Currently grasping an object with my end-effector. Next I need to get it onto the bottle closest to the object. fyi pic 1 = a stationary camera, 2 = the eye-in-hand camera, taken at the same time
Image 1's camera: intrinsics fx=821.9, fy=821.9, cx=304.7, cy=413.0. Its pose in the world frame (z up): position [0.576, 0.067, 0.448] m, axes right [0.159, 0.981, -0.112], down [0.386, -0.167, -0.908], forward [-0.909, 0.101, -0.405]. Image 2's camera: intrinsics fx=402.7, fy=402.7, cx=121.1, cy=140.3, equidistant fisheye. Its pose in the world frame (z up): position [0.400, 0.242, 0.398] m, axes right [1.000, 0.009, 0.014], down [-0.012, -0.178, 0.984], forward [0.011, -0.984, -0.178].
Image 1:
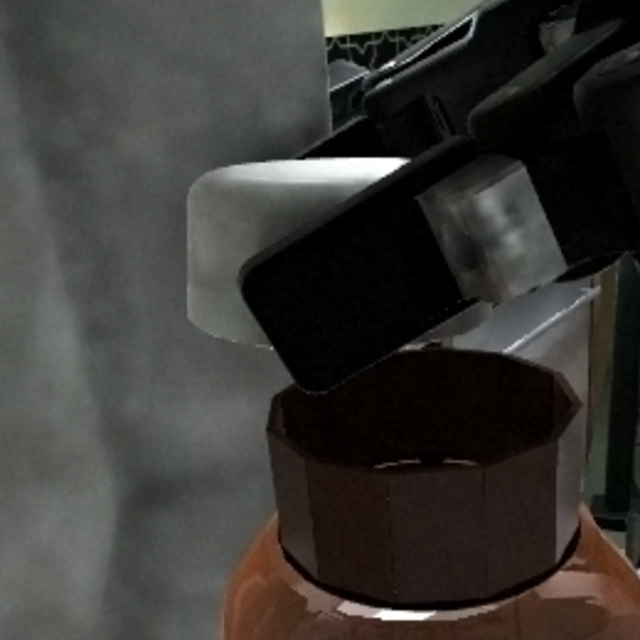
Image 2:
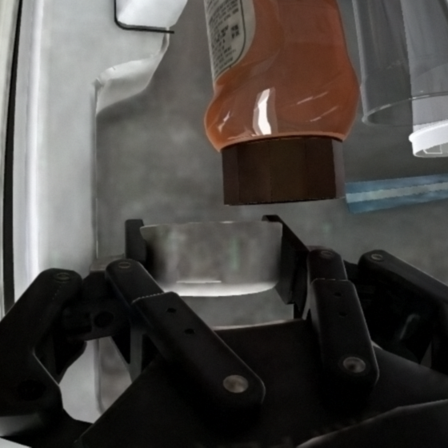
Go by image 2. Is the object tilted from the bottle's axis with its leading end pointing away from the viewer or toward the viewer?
Away

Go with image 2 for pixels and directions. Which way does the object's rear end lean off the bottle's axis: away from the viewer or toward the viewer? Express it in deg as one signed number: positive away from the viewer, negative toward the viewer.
-6

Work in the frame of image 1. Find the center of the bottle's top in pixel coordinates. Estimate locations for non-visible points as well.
(418, 399)

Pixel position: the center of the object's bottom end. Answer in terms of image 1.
(339, 307)

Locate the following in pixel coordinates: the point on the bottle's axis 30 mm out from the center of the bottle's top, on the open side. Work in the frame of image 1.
(406, 202)

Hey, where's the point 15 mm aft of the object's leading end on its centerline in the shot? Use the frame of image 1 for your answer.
(338, 223)

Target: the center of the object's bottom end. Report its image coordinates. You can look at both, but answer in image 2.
(210, 226)

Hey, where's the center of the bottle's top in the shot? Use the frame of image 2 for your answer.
(284, 202)

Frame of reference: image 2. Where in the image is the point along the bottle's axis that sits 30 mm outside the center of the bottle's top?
(285, 280)

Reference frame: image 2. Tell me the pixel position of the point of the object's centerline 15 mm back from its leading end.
(211, 266)

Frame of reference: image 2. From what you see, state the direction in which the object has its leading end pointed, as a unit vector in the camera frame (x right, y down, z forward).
[0.01, -0.96, 0.27]

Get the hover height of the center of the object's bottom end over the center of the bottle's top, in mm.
8

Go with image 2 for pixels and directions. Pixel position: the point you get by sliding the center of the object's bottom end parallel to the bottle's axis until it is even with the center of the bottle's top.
(210, 206)

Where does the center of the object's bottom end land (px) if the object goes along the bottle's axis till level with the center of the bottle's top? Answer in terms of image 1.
(343, 348)
